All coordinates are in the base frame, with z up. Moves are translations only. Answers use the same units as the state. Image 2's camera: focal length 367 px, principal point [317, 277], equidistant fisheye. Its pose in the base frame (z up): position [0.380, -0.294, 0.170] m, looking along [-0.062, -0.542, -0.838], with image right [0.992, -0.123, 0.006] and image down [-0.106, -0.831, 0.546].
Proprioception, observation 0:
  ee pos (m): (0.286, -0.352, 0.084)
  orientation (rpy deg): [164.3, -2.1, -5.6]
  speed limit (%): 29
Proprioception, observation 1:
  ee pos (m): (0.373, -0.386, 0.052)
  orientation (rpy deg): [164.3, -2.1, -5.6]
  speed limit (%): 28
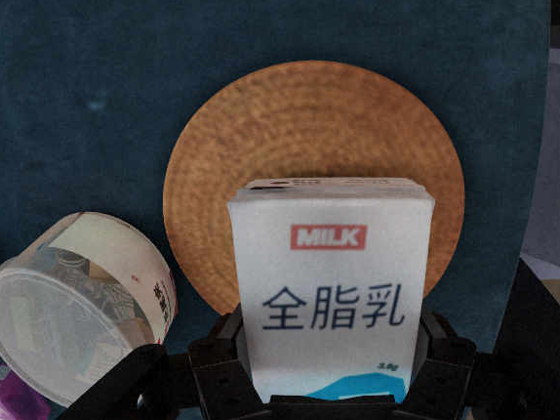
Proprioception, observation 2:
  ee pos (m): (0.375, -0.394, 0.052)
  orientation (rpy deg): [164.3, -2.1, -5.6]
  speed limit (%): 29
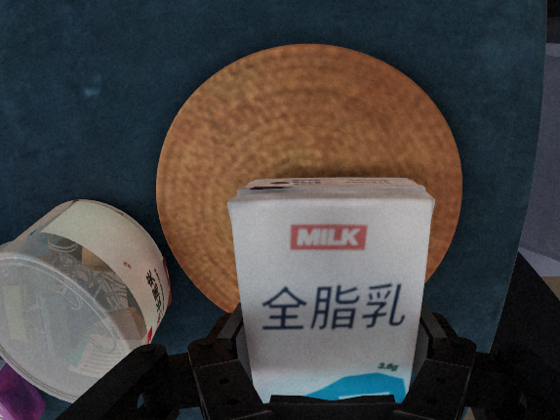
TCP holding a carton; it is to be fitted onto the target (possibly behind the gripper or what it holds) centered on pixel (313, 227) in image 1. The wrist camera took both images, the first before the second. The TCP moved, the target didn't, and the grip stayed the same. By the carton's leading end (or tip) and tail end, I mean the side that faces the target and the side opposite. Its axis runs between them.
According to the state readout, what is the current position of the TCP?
(0.375, -0.394, 0.052)
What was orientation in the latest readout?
[164.3, -2.1, -5.6]
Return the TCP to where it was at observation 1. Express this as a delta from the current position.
(-0.002, 0.008, 0.000)
